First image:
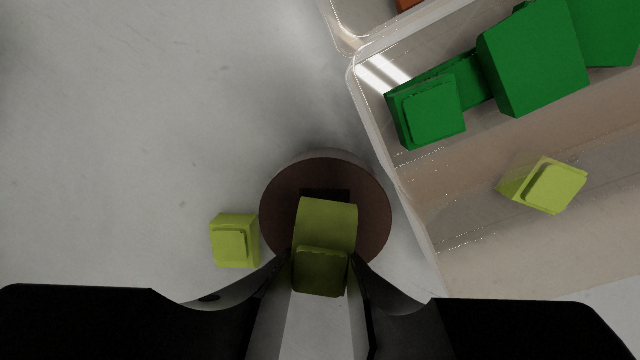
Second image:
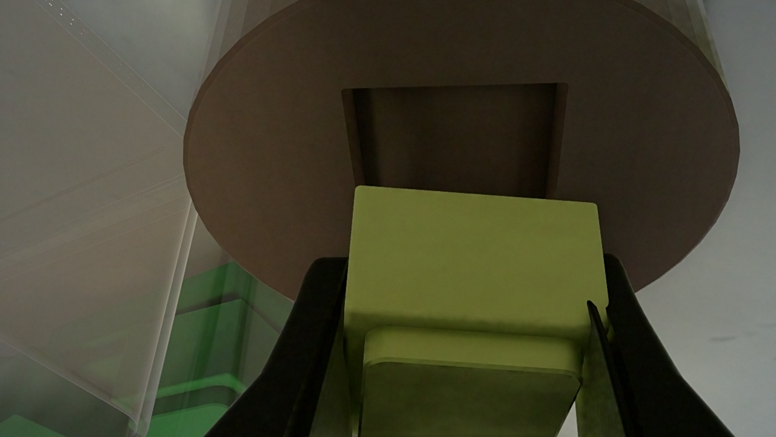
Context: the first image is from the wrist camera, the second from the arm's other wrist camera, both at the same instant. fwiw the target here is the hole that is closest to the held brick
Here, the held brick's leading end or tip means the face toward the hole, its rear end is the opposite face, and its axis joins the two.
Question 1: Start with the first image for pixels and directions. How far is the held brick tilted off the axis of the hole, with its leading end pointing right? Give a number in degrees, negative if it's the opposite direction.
-1
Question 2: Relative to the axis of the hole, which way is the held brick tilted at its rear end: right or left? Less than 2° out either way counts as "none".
none
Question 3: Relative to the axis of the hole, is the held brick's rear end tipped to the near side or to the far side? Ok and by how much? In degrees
near side, 1°
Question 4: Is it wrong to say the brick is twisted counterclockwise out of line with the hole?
Yes
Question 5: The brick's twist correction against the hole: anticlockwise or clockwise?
The twist correction is anticlockwise.
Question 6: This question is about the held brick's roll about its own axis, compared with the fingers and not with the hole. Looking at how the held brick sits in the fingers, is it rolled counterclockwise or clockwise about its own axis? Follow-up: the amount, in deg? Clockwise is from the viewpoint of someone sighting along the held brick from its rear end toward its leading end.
clockwise, 8°
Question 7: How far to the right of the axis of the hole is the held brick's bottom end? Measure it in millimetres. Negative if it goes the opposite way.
0.2
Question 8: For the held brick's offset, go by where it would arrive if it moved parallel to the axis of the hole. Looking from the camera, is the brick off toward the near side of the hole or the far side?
Near side
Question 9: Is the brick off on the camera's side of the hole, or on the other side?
the camera's side
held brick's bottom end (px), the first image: [322, 236]
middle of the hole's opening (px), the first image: [324, 222]
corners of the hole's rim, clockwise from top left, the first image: [298, 187], [350, 189], [347, 254], [300, 252]
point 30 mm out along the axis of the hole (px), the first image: [321, 249]
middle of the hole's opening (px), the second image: [455, 196]
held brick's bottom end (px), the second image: [455, 292]
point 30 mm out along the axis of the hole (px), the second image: [457, 355]
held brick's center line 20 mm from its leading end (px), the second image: [455, 414]
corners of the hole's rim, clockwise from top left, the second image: [340, 88], [568, 82], [545, 280], [369, 282]
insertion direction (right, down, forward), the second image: [0.04, -0.78, 0.63]
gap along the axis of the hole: 18.6 mm
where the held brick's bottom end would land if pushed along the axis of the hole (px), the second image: [454, 199]
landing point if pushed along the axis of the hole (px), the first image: [324, 221]
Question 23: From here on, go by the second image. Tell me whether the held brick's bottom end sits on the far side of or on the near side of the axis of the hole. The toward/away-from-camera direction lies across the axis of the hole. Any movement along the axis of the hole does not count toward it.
far side
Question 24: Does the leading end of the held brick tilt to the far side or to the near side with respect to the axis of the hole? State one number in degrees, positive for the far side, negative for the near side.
-1
